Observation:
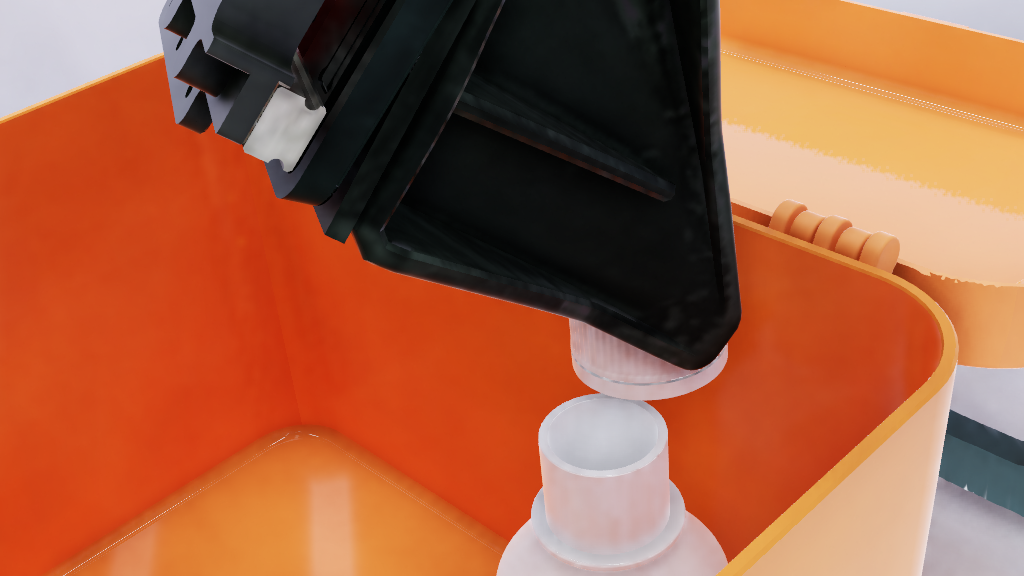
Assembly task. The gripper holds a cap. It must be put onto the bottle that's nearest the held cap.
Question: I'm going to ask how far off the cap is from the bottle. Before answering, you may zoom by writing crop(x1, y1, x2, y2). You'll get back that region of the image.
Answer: crop(440, 140, 840, 540)
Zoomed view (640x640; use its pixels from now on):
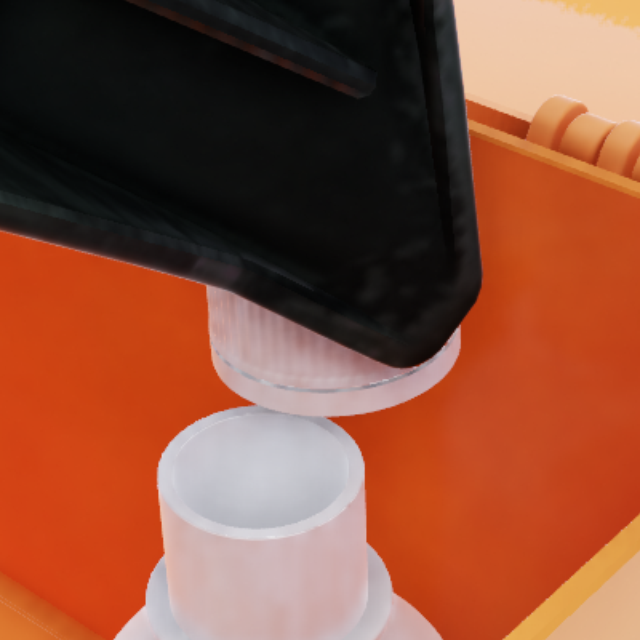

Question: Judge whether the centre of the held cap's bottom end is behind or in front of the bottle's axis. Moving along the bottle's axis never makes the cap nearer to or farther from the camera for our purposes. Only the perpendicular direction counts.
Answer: behind

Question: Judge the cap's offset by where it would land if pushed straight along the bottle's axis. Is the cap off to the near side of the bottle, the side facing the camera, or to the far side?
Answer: far

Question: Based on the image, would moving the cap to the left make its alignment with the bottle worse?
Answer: No

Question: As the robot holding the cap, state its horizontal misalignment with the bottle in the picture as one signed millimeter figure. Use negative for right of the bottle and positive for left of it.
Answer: -9.1 mm

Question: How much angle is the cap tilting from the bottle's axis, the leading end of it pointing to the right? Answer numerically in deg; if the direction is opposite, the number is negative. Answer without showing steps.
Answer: 1.7

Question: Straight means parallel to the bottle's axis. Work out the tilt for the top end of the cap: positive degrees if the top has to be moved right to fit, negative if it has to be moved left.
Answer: +1.7°

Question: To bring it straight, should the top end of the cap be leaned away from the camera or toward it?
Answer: Lean it 3.3 degrees toward the camera.

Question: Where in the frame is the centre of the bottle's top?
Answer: (260, 468)

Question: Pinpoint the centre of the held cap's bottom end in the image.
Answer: (335, 345)

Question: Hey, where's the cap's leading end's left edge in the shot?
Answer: (211, 354)

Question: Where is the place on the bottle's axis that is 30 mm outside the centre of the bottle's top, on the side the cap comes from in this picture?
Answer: (245, 244)

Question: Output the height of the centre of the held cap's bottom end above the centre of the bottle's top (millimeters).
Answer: 6.8 mm

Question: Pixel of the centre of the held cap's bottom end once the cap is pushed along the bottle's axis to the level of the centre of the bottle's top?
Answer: (337, 392)
